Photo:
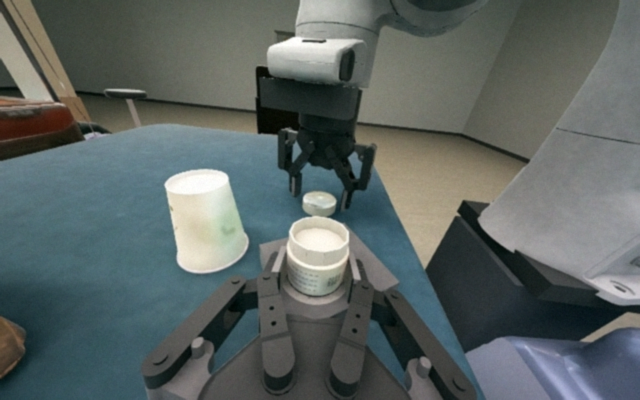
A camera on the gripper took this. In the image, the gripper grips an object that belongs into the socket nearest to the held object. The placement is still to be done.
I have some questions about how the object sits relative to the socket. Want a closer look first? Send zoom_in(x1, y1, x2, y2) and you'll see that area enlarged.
zoom_in(260, 210, 400, 350)
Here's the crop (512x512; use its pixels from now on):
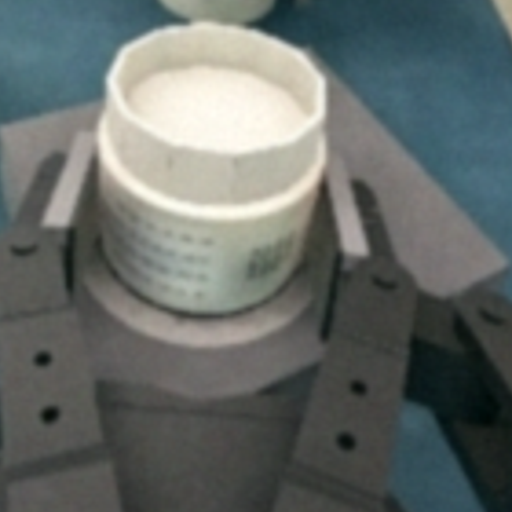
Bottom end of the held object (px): (202, 229)
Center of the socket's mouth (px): (202, 218)
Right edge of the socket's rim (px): (307, 232)
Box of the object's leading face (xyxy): [101, 161, 301, 317]
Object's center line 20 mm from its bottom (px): (209, 165)
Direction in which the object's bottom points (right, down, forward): [-0.09, 0.90, 0.43]
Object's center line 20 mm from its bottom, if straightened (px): (209, 172)
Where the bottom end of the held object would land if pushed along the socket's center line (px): (201, 237)
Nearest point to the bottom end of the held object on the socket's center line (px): (203, 210)
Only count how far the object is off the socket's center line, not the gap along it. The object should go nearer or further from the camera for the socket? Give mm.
Further, 6 mm.
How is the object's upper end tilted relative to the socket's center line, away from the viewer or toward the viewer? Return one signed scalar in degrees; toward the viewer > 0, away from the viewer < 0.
-6
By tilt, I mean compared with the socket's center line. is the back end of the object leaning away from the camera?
yes
